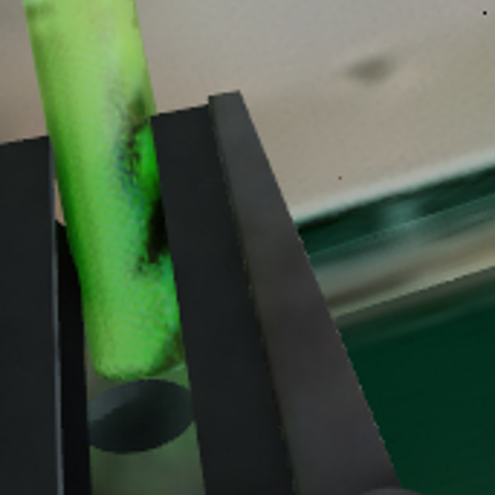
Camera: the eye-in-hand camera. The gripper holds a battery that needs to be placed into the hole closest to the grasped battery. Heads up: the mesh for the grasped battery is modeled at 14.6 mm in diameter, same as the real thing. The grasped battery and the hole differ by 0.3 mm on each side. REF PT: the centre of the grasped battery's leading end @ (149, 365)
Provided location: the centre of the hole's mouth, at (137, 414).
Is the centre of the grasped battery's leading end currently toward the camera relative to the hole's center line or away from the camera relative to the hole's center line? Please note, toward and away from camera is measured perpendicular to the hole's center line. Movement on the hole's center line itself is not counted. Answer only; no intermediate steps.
away
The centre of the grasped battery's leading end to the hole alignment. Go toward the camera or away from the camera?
toward
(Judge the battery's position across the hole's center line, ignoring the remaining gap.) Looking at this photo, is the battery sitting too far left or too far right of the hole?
It's sitting too far right.
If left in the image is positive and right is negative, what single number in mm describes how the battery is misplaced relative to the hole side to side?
-2.8 mm
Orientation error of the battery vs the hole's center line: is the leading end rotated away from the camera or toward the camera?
toward
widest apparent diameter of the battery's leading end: 114 px
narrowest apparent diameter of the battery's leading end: 27 px
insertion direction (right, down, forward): [0.19, 0.95, 0.25]
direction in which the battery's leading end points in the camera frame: [0.19, 0.98, -0.07]
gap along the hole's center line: 4.0 mm
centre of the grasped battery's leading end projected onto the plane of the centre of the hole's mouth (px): (154, 391)
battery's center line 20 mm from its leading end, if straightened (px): (121, 226)
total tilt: 19°
